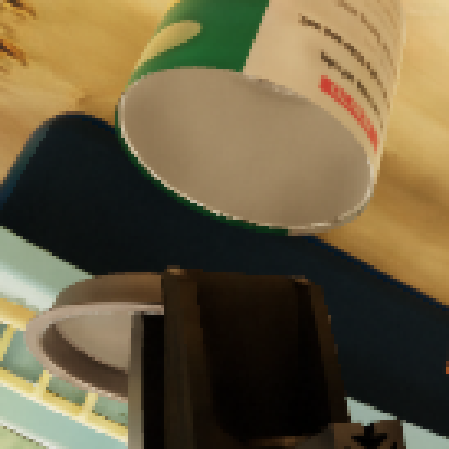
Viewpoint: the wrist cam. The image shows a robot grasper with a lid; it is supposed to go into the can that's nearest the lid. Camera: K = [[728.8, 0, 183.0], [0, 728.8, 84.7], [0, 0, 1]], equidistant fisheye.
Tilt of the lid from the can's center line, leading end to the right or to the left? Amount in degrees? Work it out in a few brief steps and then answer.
Leading end at [182, 334]
10 mm back along its center line: [175, 376]
If it were straight, that would be at [166, 375]
The difference has a component of 9.0 px to the right
At about 4.73 px/mm, that's 9.0 / 4.73 = 1.9 mm
Its rear end leans asin(1.9 / 10) = 11° that way, so its leading end points to the left
Final answer: Left, 11°

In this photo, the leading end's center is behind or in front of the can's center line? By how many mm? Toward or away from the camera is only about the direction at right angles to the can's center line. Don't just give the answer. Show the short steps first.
Leading end at [182, 334], can at [242, 155]
Gap along the axis ≈ 45.6 mm
Pushed straight in, it lands at [244, 168]
Its miss has a component of 11.6 px away from the viewer
Scale that way ≈ 2.2 px/mm
Offset = 11.6 / 2.2 = 5.3 mm
Final answer: Behind, 5.3 mm

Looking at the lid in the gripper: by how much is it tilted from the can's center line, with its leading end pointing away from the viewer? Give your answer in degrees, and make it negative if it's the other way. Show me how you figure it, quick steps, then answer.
If it were straight, the lid would be seen about 72° from end-on
It's seen about 67° from end-on
Its rear end leans 72 - 67 = 5° toward the viewer, so its leading end points away from the viewer
Final answer: 5

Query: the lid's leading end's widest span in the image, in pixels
265 px

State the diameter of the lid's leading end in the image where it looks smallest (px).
101 px

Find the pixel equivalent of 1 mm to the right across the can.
4.1
